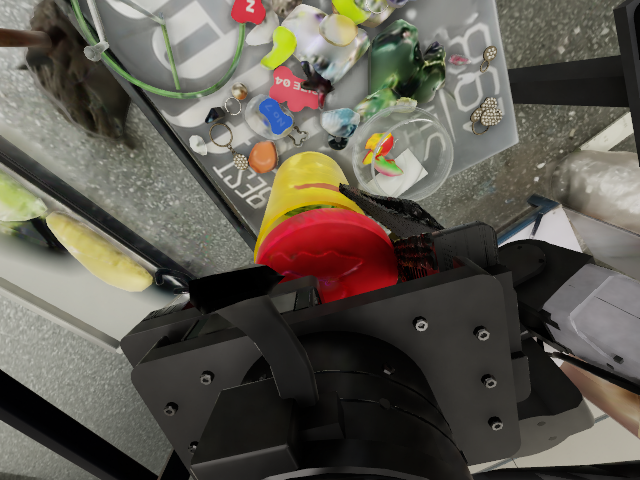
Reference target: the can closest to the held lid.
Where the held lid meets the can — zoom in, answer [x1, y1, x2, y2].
[190, 130, 430, 370]
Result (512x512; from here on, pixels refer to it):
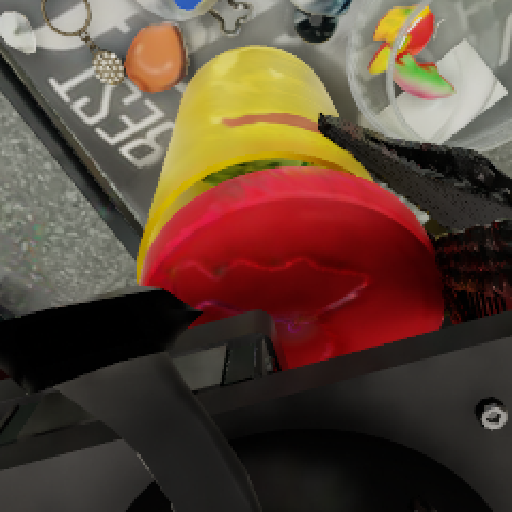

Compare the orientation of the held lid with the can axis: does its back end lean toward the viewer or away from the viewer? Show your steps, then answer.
Leading end at (289, 296)
10 mm back along its center line: (293, 319)
If it were straight, that would be at (292, 316)
The difference has a component of 3.8 px away from the viewer
At about 2.88 px/mm, that's 3.8 / 2.88 = 1.3 mm
Its back end leans asin(1.3 / 10) = 7° that way, so its leading end points toward the viewer
Answer: Away
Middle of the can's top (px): (272, 279)
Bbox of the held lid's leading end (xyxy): [139, 167, 434, 394]
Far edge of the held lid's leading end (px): (302, 392)
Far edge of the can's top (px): (288, 381)
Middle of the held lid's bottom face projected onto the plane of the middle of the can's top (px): (286, 281)
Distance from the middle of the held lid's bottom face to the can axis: 4.6 mm
